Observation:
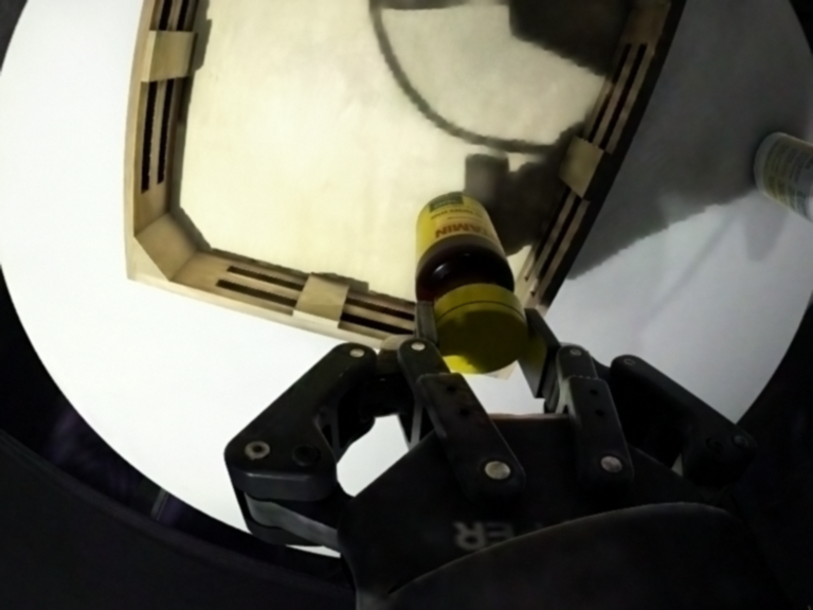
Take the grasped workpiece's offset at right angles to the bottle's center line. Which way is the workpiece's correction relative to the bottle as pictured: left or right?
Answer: Left

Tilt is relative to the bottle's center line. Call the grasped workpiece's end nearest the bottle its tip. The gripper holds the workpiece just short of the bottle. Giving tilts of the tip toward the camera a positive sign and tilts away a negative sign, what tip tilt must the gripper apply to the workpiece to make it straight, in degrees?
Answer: -10°

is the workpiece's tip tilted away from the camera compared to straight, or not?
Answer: no

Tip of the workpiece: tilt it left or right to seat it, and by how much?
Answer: Left by 3°

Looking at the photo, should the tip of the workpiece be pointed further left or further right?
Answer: It should be pointed further left.

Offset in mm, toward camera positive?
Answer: 7.9 mm

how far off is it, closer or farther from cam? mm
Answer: closer, 7.9 mm

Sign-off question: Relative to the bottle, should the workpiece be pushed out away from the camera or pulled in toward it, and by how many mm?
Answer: Out away from the camera, 7.9 mm
